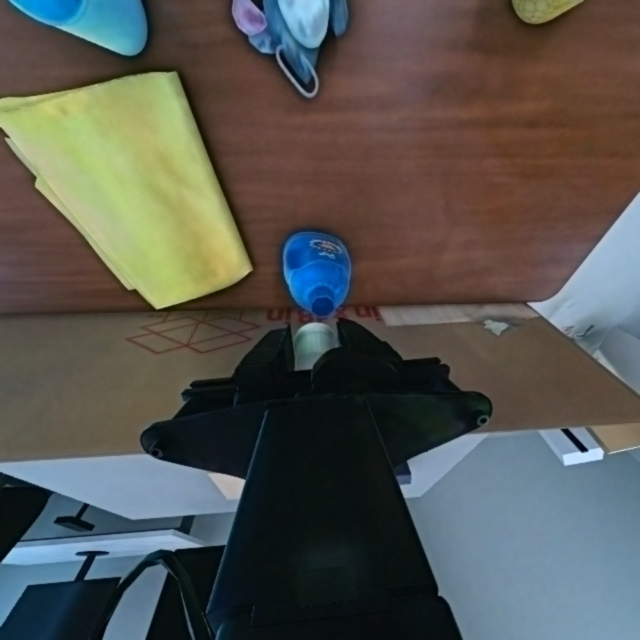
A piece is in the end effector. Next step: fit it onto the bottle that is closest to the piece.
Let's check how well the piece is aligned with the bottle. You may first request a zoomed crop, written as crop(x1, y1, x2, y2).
crop(260, 290, 380, 410)
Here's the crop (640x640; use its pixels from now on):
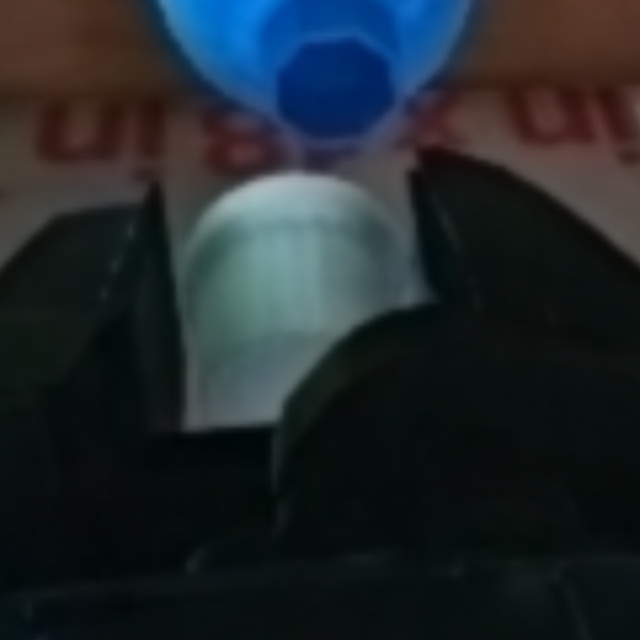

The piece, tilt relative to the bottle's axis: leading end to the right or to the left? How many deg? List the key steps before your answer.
Leading end at (296, 263)
10 mm back along its center line: (299, 319)
If it were straight, that would be at (300, 325)
The difference has a component of 0.7 px to the right
At about 9.22 px/mm, that's 0.7 / 9.22 = 0.1 mm
Its tail end leans asin(0.1 / 10) = 1° that way, so its leading end points to the left
So: Left, 1 degree

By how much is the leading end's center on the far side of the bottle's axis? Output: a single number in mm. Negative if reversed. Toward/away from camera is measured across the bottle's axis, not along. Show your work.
Leading end at (296, 263), bottle at (335, 90)
Gap along the axis ≈ 32.9 mm
Pushed straight on, it lands at (285, 102)
Its miss has a component of 6.9 px further from the camera
Scale that way ≈ 5.94 px/mm
Offset = 6.9 / 5.94 = 1.2 mm
So: 1.2

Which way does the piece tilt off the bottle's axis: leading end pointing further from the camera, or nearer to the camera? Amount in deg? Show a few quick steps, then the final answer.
Leading end at (296, 263)
10 mm back along its center line: (299, 319)
If it were straight, that would be at (300, 325)
The difference has a component of 6.1 px nearer to the camera
At about 6.48 px/mm, that's 6.1 / 6.48 = 0.9 mm
Its tail end leans asin(0.9 / 10) = 5° that way, so its leading end points further from the camera
So: Further, 5 degrees

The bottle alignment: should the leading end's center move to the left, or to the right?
Right

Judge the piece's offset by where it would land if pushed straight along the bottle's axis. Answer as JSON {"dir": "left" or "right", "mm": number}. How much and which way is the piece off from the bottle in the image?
{"dir": "left", "mm": 7.0}
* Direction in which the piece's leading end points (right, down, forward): [-0.06, -0.53, 0.84]
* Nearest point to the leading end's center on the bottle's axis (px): (355, 249)
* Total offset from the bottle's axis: 7.1 mm
